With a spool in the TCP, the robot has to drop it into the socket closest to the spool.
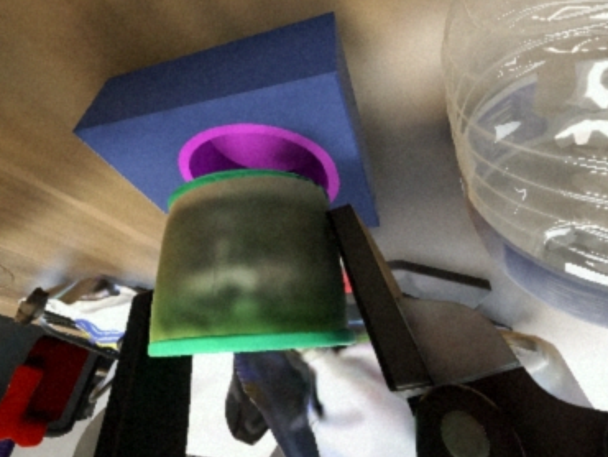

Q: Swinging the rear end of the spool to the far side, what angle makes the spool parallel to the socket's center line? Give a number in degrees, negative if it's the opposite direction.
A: -5

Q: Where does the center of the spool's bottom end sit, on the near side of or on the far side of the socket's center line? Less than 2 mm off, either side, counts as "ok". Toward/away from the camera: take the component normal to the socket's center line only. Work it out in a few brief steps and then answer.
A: Leading end at (250, 208), socket at (258, 180)
Gap along the axis ≈ 16.0 mm
Pushed straight in, it lands at (256, 165)
Its miss has a component of 14.8 px to the near side
Scale that way ≈ 1.63 px/mm
Offset = 14.8 / 1.63 = 9.1 mm
So: near side

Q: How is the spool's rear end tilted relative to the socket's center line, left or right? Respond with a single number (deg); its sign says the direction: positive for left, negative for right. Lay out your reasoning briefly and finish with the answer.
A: Leading end at (250, 208)
30 mm back along its center line: (254, 321)
If it were straight, that would be at (232, 317)
The difference has a component of 22.1 px right
At about 4.05 px/mm, that's 22.1 / 4.05 = 5.5 mm
Its rear end leans asin(5.5 / 30) = 11° that way, so its leading end points left
So: -11
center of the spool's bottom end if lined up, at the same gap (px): (252, 222)
